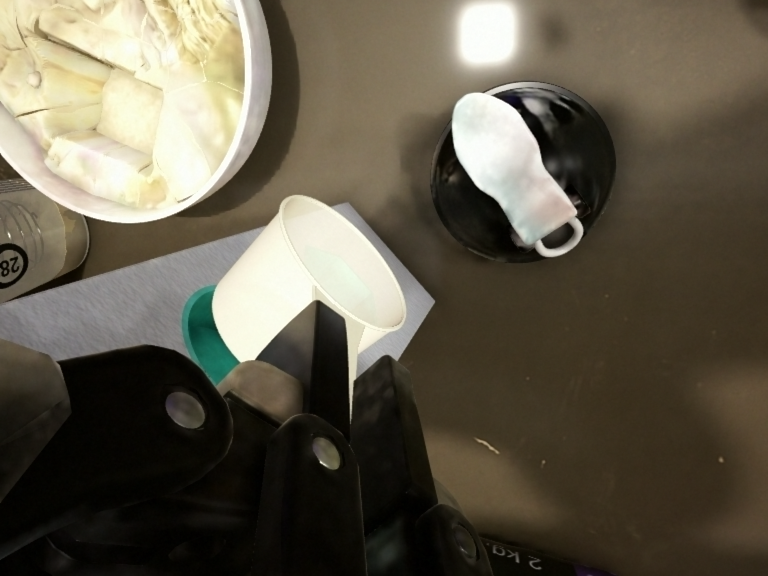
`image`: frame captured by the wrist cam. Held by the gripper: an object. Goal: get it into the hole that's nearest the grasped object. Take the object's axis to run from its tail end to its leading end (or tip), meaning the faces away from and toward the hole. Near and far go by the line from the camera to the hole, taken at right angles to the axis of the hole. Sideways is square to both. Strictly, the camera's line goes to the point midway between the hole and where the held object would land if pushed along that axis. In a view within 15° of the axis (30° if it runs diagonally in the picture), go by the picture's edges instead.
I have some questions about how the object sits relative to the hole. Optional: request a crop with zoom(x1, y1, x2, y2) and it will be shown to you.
zoom(110, 200, 360, 450)
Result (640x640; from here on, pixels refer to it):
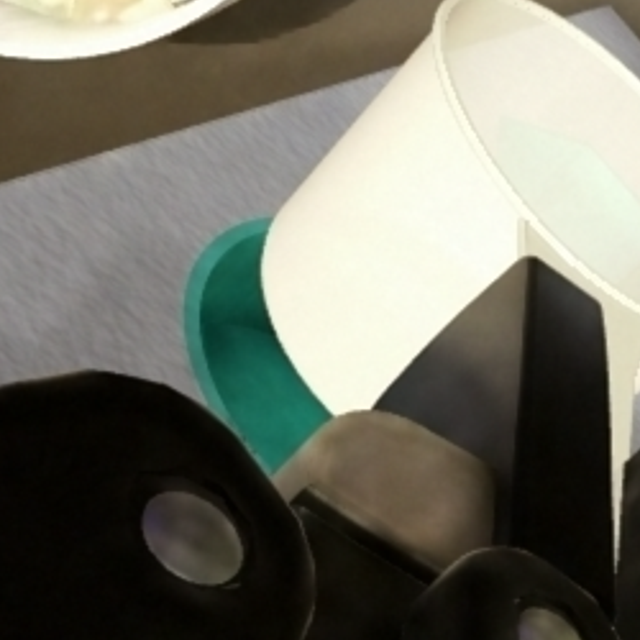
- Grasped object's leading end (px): (410, 338)
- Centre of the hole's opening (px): (372, 377)
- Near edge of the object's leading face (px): (325, 417)
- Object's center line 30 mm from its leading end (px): (571, 190)
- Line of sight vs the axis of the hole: 52.6°
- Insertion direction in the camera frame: [-0.70, 0.61, 0.38]
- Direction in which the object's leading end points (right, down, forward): [-0.71, 0.60, 0.37]
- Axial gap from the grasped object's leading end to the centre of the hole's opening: 6.8 mm
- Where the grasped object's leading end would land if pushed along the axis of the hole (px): (377, 369)

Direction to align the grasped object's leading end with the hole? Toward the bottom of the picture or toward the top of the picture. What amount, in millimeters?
Down, 0.4 mm

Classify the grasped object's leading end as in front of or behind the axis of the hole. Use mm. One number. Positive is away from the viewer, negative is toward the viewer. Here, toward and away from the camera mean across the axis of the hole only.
+1.9

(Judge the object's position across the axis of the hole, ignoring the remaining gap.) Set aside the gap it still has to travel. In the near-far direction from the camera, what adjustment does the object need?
Move it nearer the camera.
